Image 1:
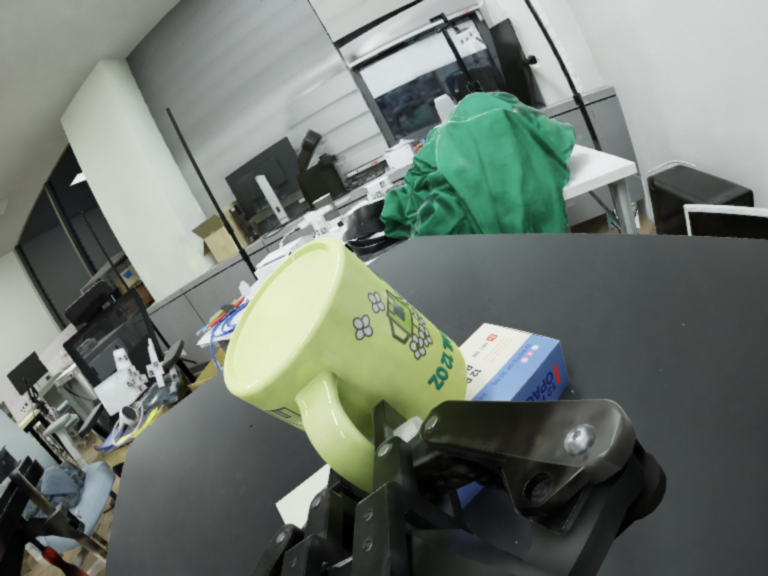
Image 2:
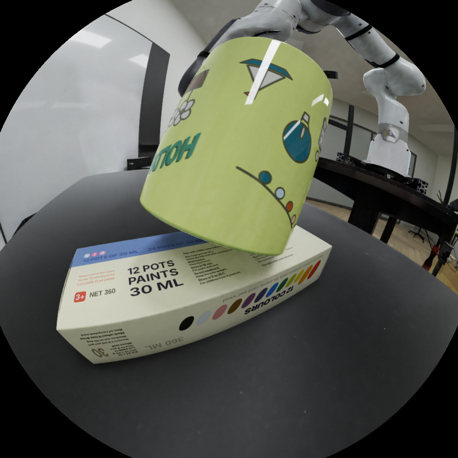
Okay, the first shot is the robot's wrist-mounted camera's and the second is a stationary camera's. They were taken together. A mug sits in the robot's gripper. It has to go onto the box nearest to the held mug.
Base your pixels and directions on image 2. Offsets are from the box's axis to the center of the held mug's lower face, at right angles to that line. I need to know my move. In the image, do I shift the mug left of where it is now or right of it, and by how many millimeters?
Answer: Right of it, 2.3 mm
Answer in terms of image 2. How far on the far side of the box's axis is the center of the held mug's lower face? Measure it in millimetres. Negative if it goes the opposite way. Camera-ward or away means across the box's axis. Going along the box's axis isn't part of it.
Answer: -6.9
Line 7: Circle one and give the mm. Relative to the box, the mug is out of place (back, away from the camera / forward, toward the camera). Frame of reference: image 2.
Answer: Forward, toward the camera, 6.9 mm
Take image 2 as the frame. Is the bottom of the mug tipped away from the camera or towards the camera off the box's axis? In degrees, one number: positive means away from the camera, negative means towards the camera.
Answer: -14
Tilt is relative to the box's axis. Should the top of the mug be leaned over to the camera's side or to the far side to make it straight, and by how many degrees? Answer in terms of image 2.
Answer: To the camera's side, 14 degrees.
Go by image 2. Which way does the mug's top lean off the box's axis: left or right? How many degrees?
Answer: Right, 16°
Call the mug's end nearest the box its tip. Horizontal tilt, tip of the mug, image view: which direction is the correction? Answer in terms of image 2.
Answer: Right
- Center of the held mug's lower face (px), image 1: x=404, y=395
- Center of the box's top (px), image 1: x=419, y=430
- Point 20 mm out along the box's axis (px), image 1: x=405, y=409
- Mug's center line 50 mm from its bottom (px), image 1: x=344, y=357
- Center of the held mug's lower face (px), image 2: x=213, y=221
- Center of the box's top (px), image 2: x=215, y=251
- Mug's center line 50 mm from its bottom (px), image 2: x=244, y=141
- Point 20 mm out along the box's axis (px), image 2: x=217, y=224
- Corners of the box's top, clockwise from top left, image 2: x=75, y=248, x=280, y=215, x=333, y=245, x=53, y=330
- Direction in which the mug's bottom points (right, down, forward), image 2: [-0.35, 0.92, 0.18]
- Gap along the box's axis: 24.8 mm
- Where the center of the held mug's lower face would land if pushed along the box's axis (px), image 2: x=211, y=256
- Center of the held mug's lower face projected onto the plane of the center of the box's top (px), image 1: x=421, y=422
